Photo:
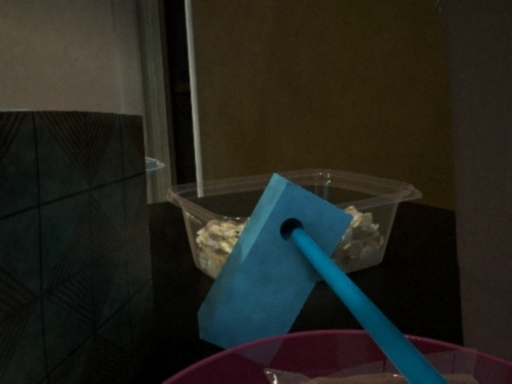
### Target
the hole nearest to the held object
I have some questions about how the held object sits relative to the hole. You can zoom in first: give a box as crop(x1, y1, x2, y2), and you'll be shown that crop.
crop(260, 210, 360, 310)
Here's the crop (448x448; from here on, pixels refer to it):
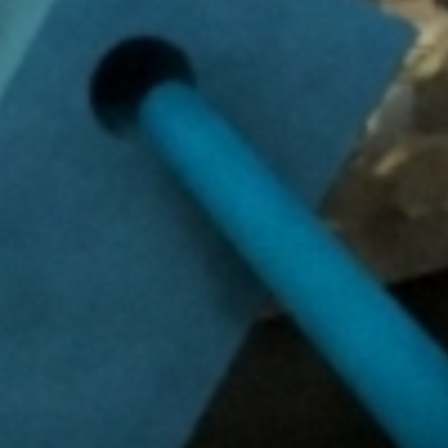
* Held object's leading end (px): [167, 110]
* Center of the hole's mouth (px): [142, 89]
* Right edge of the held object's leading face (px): [199, 108]
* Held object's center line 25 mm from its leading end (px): [239, 191]
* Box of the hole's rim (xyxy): [89, 36, 196, 142]
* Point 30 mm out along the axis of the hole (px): [228, 170]
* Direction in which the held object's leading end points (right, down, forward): [-0.18, -0.22, 0.96]
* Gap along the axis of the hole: 2 mm
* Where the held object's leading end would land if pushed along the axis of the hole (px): [163, 105]

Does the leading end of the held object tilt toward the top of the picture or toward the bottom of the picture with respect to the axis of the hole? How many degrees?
3 degrees up

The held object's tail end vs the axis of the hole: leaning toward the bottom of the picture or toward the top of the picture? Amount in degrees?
3 degrees down

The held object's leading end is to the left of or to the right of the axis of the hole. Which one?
Right

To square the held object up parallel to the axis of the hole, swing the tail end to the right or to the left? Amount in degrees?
0 degrees

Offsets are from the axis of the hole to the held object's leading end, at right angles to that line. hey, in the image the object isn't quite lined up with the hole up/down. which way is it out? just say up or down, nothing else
down

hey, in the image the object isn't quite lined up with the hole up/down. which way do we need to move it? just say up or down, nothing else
up
